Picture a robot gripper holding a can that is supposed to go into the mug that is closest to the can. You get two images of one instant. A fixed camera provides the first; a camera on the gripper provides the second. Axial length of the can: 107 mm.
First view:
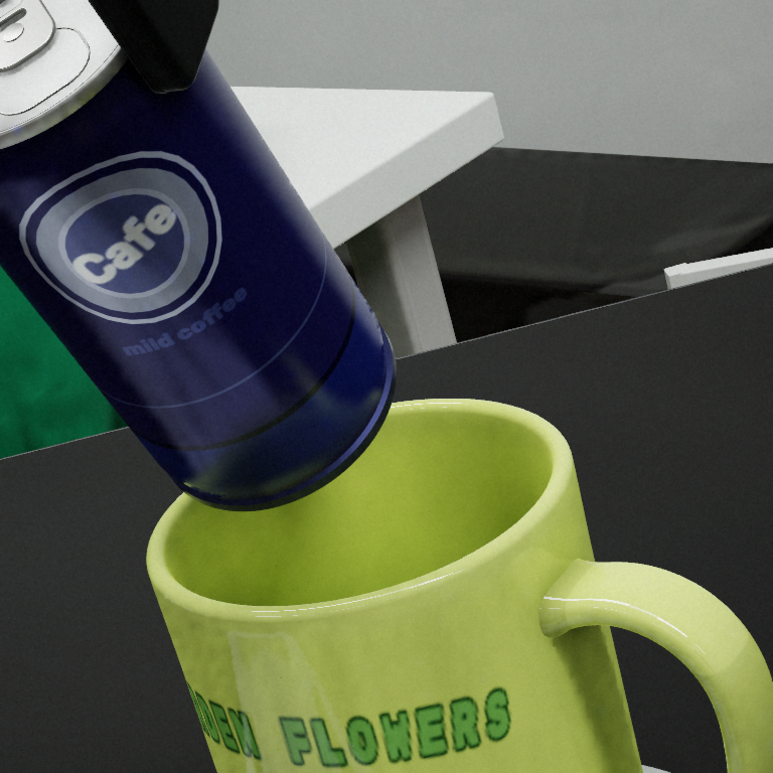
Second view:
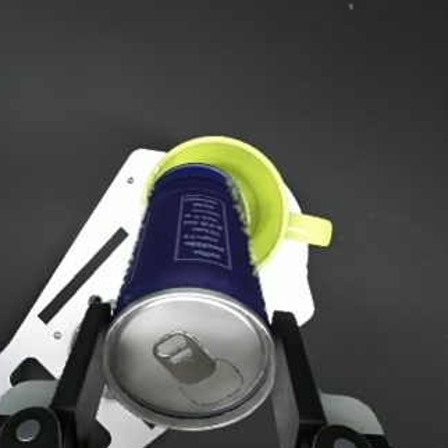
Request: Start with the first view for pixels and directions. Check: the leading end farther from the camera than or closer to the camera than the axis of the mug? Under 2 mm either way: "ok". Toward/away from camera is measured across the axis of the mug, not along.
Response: farther

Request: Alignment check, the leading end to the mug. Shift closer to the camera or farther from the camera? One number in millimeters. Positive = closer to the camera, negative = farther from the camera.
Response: 5.5

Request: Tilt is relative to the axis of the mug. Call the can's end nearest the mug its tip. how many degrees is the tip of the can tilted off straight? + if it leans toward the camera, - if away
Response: -24°
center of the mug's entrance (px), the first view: [355, 497]
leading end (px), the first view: [278, 404]
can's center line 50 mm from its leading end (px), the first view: [163, 243]
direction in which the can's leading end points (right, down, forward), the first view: [0.38, 0.58, 0.72]
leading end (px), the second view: [195, 207]
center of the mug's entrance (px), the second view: [214, 209]
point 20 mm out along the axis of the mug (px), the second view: [216, 208]
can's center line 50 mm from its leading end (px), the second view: [192, 259]
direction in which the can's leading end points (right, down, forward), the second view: [0.03, -0.36, 0.93]
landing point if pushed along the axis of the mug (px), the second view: [195, 208]
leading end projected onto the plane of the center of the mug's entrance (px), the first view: [305, 499]
